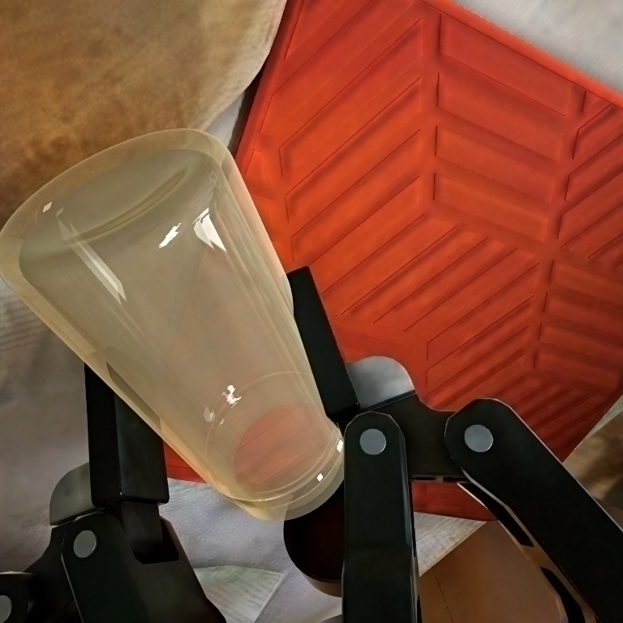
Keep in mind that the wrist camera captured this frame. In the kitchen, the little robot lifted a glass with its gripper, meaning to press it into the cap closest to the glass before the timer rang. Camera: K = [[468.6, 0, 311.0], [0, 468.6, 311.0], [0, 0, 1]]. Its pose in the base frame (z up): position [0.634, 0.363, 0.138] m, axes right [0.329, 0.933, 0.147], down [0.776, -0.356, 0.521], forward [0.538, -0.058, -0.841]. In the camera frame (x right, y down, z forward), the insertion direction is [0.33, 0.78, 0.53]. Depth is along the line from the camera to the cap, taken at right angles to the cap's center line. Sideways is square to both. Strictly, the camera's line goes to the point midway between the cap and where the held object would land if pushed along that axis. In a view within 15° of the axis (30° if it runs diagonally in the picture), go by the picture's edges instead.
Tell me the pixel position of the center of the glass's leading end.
(287, 452)
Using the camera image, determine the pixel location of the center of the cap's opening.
(342, 515)
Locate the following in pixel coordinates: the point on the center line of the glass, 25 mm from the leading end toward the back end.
(259, 412)
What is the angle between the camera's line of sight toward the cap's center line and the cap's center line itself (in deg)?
35
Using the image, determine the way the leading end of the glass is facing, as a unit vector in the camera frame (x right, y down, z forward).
[0.29, 0.68, 0.67]
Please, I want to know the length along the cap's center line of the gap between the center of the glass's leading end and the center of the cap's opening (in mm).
45.2
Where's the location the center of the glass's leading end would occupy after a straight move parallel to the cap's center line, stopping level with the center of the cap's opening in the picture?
(329, 525)
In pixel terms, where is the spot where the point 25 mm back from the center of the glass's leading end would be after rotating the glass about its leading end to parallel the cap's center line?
(257, 401)
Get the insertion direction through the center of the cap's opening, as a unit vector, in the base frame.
[1.00, 0.00, 0.01]
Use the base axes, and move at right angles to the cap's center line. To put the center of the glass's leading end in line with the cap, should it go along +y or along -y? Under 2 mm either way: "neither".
+y
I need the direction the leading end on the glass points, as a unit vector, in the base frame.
[0.99, -0.01, -0.17]
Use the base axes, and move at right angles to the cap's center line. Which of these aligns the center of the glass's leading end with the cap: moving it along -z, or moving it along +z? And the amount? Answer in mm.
1.9 mm -z
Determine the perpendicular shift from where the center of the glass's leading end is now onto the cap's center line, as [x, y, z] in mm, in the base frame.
[0.0, 5.9, -1.9]
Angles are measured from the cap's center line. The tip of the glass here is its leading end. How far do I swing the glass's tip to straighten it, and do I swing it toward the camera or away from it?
10°, toward the camera
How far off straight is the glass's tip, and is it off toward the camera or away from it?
10°, away from the camera
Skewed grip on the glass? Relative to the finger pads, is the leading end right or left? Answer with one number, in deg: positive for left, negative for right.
0
